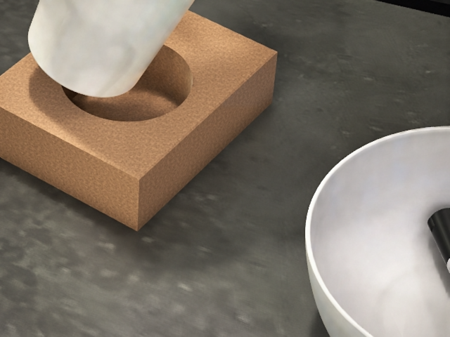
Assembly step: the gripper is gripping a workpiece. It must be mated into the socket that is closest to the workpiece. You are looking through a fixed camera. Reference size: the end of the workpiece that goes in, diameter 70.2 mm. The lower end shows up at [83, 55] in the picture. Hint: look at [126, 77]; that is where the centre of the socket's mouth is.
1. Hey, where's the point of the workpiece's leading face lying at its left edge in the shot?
[27, 38]
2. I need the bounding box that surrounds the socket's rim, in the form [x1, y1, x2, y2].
[60, 36, 192, 121]
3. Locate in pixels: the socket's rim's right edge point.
[192, 79]
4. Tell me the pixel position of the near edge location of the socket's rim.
[126, 121]
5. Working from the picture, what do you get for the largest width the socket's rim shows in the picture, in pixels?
132
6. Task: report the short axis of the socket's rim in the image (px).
85
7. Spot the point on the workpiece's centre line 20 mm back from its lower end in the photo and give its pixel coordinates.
[96, 30]
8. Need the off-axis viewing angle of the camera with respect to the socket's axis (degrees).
49.9
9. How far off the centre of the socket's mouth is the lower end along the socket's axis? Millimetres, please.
15.8 mm
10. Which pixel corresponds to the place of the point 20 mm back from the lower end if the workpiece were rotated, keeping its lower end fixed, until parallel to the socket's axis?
[83, 26]
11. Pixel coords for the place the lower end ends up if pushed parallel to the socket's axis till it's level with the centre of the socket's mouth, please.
[83, 77]
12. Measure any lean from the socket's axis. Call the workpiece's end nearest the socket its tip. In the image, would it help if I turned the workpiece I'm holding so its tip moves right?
Yes
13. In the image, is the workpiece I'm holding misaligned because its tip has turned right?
No
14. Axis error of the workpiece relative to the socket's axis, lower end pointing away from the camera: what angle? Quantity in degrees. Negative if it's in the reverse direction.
2.8
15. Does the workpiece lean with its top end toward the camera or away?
toward
